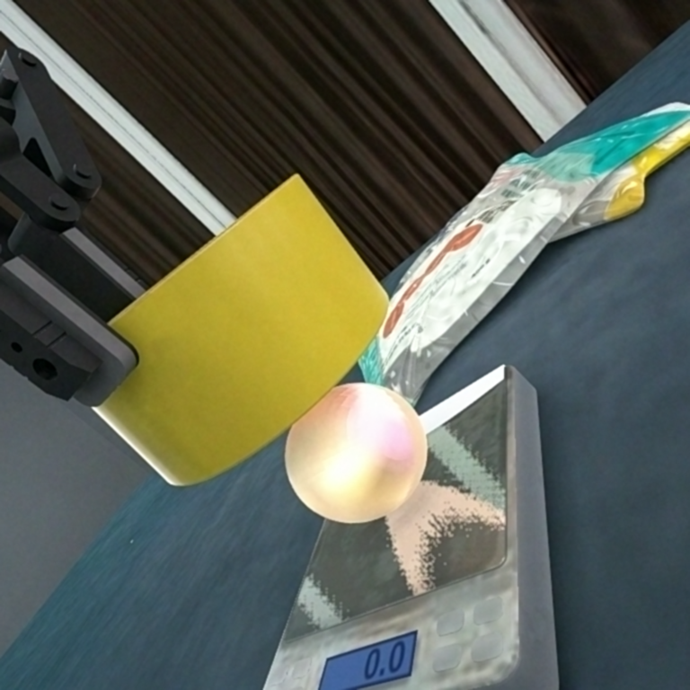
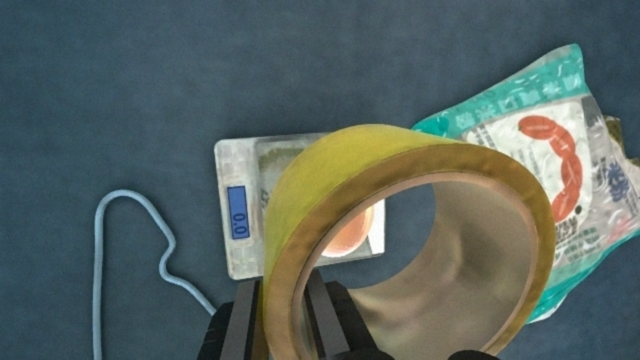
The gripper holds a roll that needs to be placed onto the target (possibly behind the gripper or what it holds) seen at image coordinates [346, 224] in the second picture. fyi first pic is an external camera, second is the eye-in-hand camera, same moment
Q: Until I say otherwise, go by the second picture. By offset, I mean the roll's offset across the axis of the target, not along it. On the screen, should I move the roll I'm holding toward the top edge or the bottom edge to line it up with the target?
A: bottom
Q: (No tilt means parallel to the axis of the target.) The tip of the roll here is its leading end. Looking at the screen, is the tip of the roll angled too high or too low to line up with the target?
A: Too high
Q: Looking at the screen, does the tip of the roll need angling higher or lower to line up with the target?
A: Lower
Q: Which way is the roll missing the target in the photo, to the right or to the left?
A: It's missing it to the right.
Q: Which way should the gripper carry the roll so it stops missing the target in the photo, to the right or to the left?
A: It should carry it to the left.
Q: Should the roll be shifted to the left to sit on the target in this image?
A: Yes
